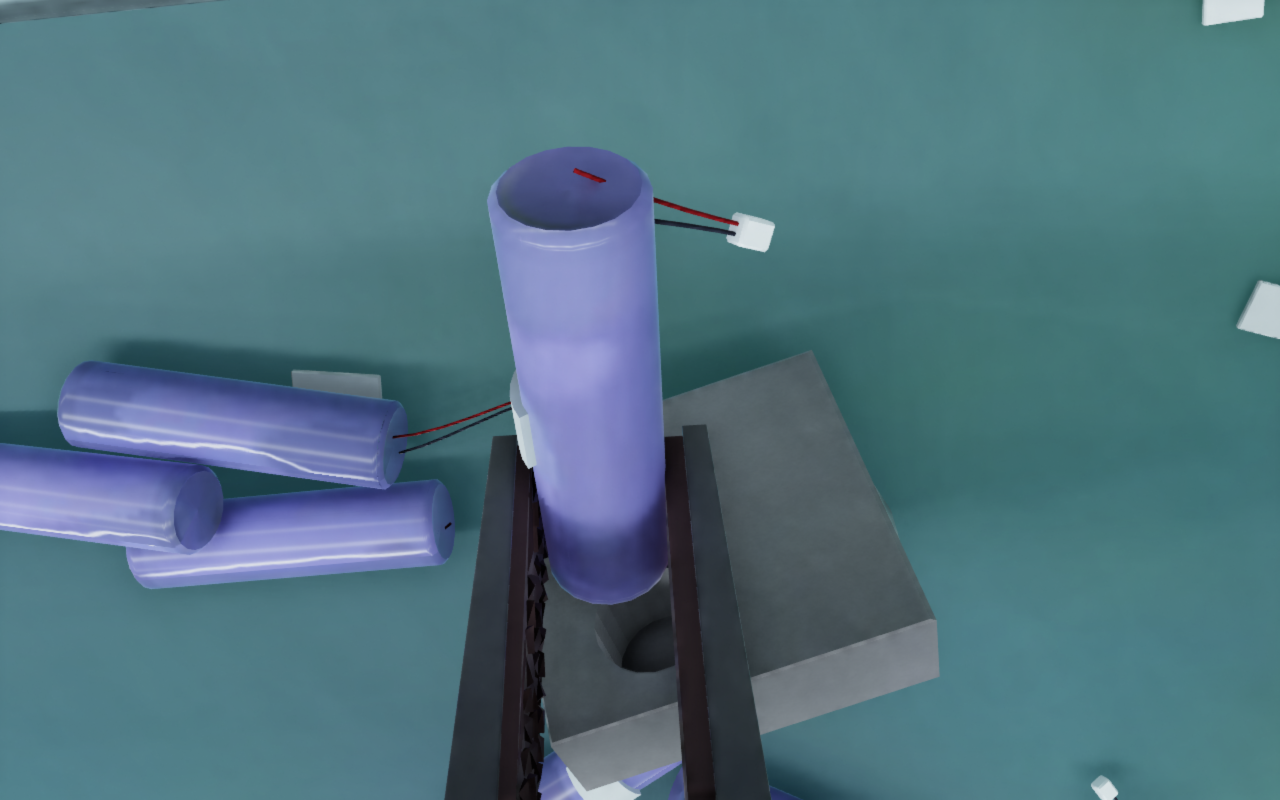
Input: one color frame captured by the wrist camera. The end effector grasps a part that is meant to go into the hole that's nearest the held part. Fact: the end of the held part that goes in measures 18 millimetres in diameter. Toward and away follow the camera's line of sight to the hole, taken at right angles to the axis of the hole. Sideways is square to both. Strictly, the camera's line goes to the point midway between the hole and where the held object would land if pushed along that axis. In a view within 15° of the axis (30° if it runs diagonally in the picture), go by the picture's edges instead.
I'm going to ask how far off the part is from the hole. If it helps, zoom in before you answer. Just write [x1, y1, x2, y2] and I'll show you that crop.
[250, 200, 840, 790]
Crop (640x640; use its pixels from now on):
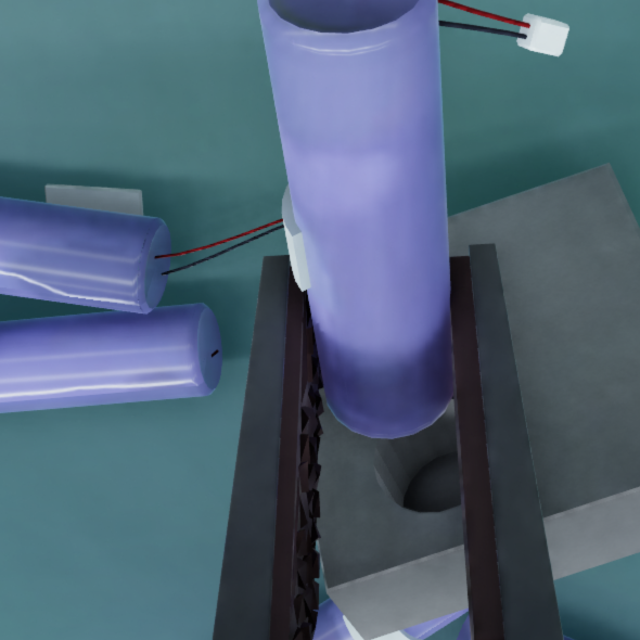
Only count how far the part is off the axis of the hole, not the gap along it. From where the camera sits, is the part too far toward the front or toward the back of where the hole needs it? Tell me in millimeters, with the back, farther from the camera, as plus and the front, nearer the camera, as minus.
+2.3 mm
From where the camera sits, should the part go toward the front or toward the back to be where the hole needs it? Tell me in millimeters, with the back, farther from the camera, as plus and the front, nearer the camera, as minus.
-2.3 mm
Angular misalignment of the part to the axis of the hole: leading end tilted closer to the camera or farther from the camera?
Closer
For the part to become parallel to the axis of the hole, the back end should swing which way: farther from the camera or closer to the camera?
Closer
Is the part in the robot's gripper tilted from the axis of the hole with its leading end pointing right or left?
Left
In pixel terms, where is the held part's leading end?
(389, 388)
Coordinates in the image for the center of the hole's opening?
(434, 453)
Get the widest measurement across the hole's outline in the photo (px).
127
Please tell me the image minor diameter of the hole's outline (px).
110
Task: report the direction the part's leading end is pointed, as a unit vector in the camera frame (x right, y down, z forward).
[0.04, 0.70, 0.71]
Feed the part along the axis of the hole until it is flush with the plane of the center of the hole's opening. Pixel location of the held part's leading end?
(419, 446)
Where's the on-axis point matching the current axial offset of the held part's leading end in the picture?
(406, 396)
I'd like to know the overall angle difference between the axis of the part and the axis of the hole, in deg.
13
